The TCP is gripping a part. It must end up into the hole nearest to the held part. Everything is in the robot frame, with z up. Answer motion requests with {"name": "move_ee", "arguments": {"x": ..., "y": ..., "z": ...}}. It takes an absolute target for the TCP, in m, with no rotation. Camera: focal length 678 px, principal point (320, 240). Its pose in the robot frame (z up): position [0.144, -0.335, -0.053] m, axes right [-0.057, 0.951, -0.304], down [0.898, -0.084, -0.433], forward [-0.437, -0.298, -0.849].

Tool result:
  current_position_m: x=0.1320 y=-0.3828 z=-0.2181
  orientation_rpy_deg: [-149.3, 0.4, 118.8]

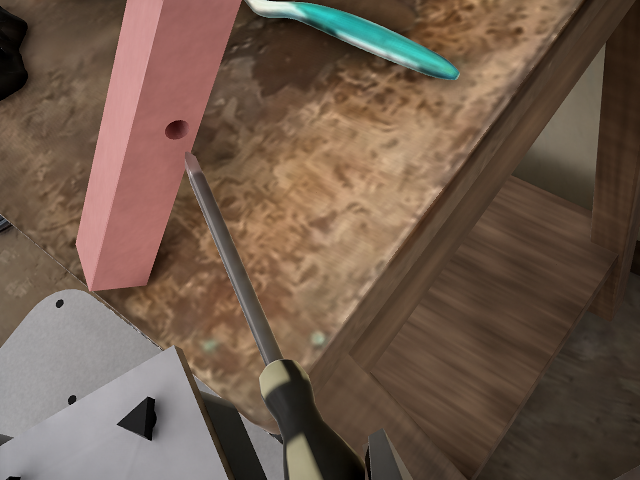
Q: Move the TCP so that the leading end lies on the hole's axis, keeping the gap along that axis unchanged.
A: {"name": "move_ee", "arguments": {"x": 0.1315, "y": -0.3819, "z": -0.2150}}
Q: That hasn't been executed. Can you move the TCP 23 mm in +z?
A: {"name": "move_ee", "arguments": {"x": 0.1320, "y": -0.3828, "z": -0.1951}}
